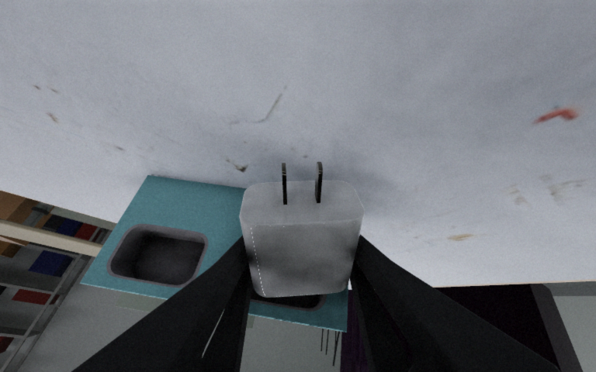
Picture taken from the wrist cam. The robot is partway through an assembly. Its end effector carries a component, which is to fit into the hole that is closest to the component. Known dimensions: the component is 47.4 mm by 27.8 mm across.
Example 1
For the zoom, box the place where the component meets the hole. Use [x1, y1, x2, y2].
[140, 80, 400, 340]
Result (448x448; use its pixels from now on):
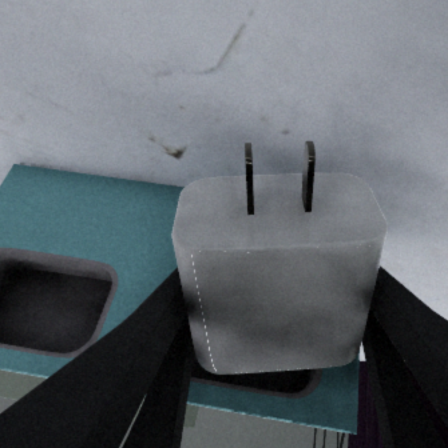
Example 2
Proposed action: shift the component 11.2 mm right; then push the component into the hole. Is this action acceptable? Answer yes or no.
No. That move goes the wrong way. Swing the component's back end 23.0° toward the bottom of the picture, pivoting on its leading end. Twist it 12.8° clockwise, as seen from its back end. Shift the component 11.2 mm left. Then push it straight in.
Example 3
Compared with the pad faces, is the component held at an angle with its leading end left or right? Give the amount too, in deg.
Left, 0.5°
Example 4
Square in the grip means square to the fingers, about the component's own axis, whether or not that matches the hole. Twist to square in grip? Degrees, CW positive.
+2.8°
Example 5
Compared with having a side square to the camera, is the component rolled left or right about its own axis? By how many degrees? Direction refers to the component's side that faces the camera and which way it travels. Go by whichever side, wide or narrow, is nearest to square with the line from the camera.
Right, 5.3°
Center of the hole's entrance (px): (241, 333)
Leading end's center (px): (276, 330)
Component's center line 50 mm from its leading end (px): (278, 200)
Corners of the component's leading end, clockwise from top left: (203, 298), (342, 290), (364, 368), (195, 379)
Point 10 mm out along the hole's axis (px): (239, 326)
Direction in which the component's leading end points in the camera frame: [0.00, 0.82, 0.57]
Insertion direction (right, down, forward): [0.00, 0.53, 0.85]
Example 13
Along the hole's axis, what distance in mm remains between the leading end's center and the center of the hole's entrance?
Unclear from nearly end-on: about 0 to 13 mm. A look from the side would help.
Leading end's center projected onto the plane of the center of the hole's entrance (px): (276, 334)
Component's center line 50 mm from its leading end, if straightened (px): (280, 278)
